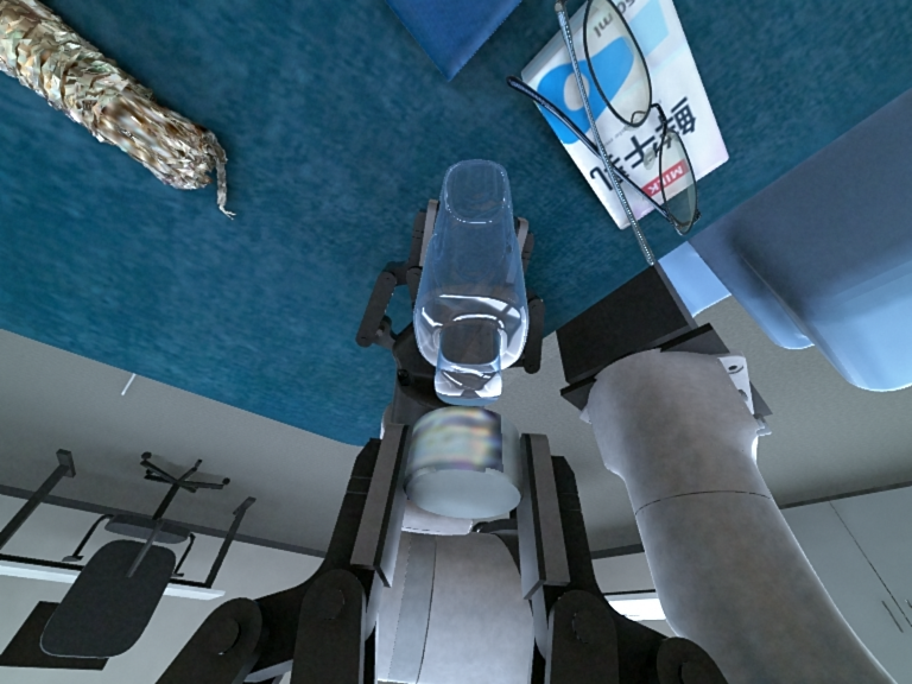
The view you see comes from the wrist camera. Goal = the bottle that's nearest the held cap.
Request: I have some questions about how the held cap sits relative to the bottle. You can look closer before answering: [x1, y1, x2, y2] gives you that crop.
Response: [350, 320, 600, 570]
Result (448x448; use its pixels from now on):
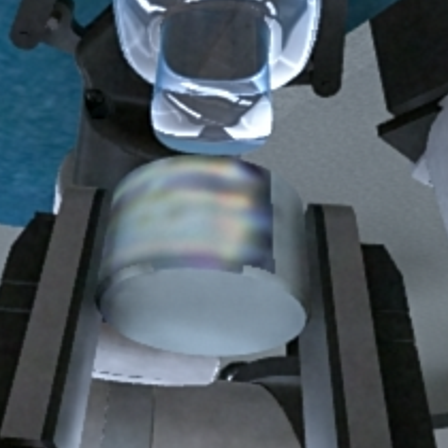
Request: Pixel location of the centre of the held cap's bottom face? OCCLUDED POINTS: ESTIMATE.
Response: (207, 212)
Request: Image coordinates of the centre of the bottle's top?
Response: (211, 121)
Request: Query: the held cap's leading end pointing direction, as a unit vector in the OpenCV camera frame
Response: [0.06, -0.69, 0.72]
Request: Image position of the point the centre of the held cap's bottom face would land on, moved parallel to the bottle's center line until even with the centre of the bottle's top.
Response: (212, 102)
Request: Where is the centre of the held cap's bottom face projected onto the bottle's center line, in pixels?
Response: (206, 229)
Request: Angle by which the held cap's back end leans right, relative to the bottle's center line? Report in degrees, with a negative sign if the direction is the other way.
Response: 0
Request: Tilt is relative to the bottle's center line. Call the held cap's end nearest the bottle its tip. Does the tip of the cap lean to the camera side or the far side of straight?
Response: It leans to the far side, by 3°.
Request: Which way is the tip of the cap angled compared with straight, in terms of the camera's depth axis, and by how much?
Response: Away from the camera, 3°
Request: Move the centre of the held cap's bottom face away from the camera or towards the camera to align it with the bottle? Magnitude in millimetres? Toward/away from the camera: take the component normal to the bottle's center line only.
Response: away, 6.8 mm
